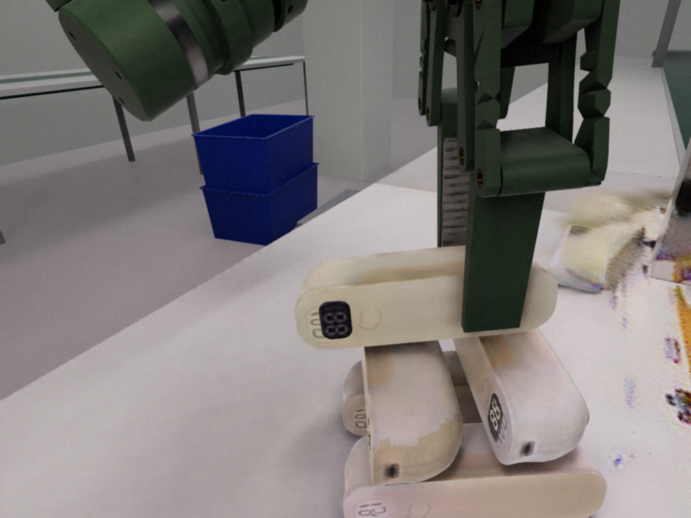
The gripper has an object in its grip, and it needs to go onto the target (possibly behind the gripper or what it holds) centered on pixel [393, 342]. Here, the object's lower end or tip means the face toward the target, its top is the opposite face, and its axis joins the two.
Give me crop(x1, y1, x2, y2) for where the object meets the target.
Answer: crop(250, 160, 580, 490)
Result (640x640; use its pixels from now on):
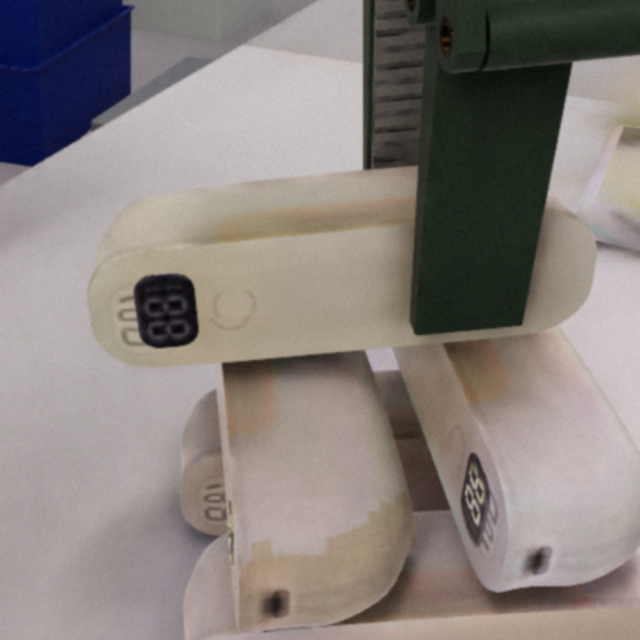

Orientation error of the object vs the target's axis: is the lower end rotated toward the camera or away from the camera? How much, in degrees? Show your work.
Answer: Lower end at [329, 317]
30 mm back along its center line: [328, 210]
If it were straight, that would be at [336, 210]
The difference has a component of 1.0 px toward the camera
At about 2.1 px/mm, that's 1.0 / 2.1 = 0.5 mm
Its top leans asin(0.5 / 30) = 1° that way, so its lower end points away from the camera
=> Away, 1°

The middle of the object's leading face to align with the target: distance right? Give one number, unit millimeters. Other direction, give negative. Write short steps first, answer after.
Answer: Lower end at [329, 317], target at [278, 353]
Gap along the axis ≈ 7.3 mm
Pushed straight on, it lands at [328, 341]
Its miss has a component of 49.3 px right
Scale that way ≈ 4.1 px/mm
Offset = 49.3 / 4.1 = 12.0 mm
=> -12.0

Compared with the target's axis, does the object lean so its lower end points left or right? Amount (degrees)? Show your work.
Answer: Lower end at [329, 317]
30 mm back along its center line: [328, 210]
If it were straight, that would be at [336, 210]
The difference has a component of 8.1 px left
At about 4.44 px/mm, that's 8.1 / 4.44 = 1.8 mm
Its top leans asin(1.8 / 30) = 3° that way, so its lower end points right
=> Right, 3°

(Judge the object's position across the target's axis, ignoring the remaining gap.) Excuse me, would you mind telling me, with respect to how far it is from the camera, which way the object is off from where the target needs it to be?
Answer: Too far from the camera
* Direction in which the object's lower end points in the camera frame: [0.09, 0.88, 0.46]
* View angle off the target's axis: 52°
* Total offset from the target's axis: 13.4 mm
